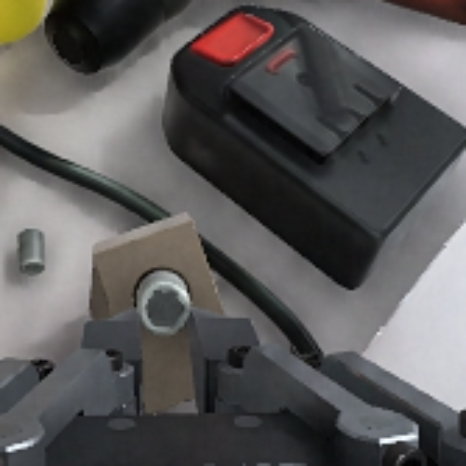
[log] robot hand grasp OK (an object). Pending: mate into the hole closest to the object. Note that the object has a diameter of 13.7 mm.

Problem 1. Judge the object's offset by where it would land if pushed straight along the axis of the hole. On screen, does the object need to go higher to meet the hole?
No
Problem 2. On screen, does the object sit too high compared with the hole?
Yes
